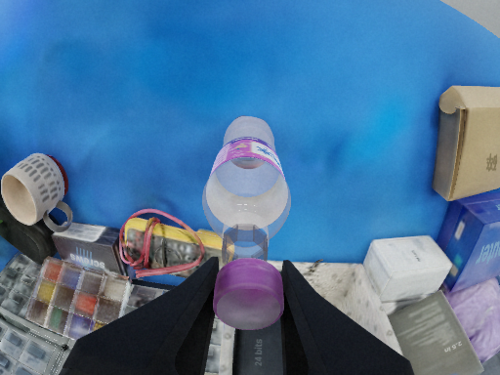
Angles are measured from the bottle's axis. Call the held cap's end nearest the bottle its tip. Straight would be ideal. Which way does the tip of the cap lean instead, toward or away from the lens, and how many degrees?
Away from the lens, 5.7°

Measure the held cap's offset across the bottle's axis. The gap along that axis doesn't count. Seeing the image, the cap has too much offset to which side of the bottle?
The right

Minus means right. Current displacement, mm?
-2.4 mm

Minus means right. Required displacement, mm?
2.4 mm
